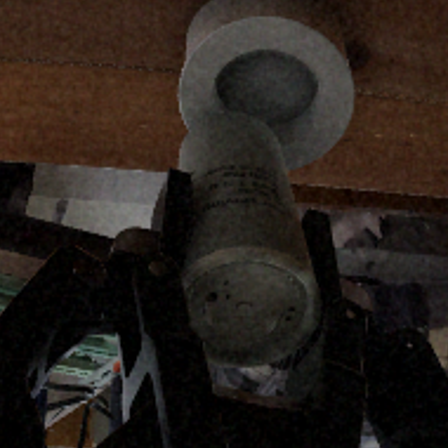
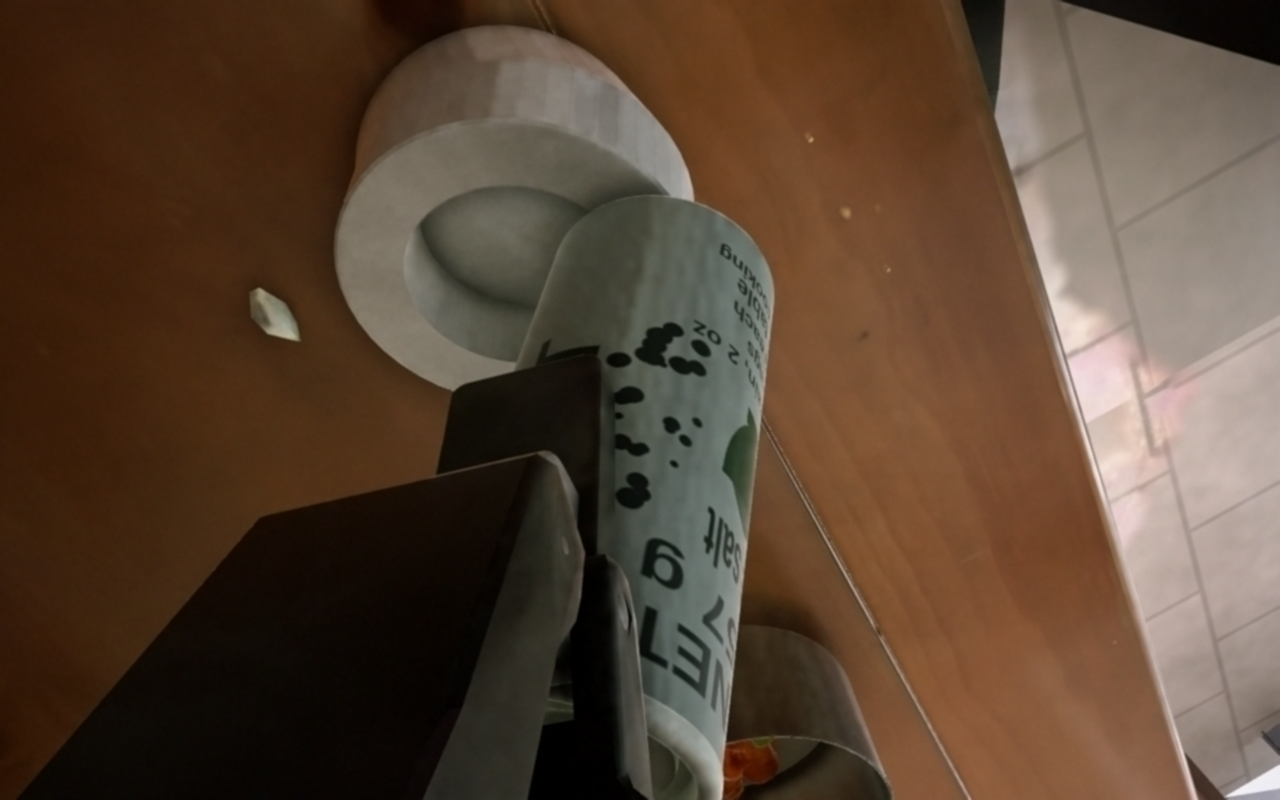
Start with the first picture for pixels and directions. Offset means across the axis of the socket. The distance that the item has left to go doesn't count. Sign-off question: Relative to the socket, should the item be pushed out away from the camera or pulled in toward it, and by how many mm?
In toward the camera, 24.5 mm
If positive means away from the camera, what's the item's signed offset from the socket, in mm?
+24.5 mm
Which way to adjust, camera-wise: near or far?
Near.
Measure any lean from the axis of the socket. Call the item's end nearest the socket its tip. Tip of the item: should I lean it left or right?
Right.
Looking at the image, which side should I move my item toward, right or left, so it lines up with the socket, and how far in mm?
Right, 12.6 mm
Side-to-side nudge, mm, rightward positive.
12.6 mm
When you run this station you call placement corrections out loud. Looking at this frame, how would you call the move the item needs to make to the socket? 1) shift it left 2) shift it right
2
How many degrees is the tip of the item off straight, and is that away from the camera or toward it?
7°, away from the camera
